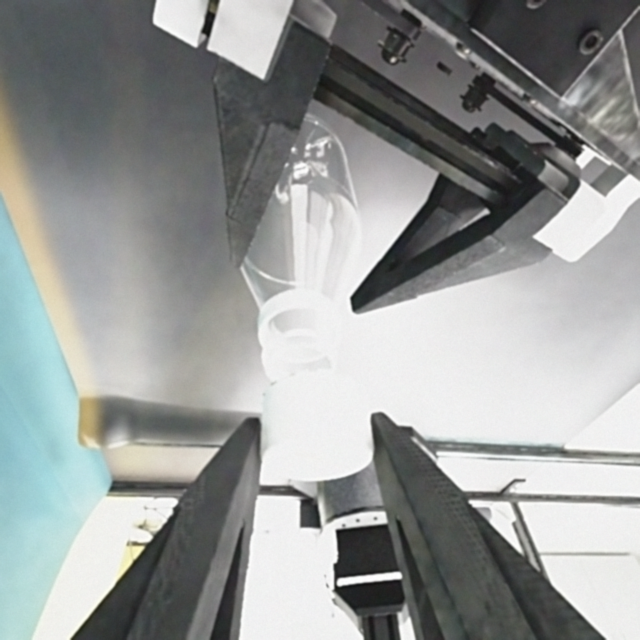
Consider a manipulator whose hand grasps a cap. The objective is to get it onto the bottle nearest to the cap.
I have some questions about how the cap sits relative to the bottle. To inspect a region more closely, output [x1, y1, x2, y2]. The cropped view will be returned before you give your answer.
[170, 270, 410, 510]
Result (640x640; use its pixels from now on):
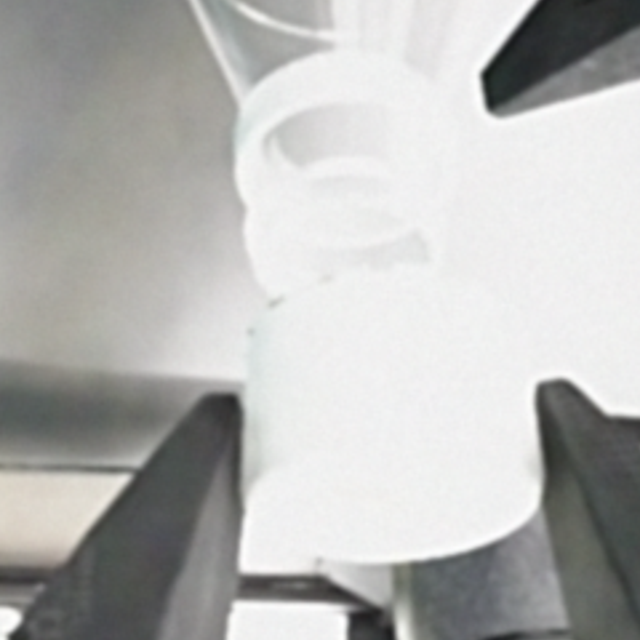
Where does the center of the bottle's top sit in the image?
(348, 261)
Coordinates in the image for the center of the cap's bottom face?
(386, 344)
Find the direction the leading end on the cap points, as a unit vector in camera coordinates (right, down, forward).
[-0.05, -0.74, 0.67]
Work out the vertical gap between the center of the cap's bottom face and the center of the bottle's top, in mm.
19.8 mm
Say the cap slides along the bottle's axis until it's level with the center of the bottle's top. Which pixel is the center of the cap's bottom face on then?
(379, 210)
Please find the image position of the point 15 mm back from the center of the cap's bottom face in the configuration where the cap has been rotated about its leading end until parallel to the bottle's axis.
(392, 469)
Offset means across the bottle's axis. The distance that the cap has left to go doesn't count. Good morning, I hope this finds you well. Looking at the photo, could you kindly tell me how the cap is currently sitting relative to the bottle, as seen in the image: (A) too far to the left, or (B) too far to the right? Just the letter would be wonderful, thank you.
B
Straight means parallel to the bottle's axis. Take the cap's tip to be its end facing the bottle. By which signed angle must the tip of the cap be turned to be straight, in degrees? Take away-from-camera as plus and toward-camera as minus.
+5°
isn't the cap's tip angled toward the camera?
yes
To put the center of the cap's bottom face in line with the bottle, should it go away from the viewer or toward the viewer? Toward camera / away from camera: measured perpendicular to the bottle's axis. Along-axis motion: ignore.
away
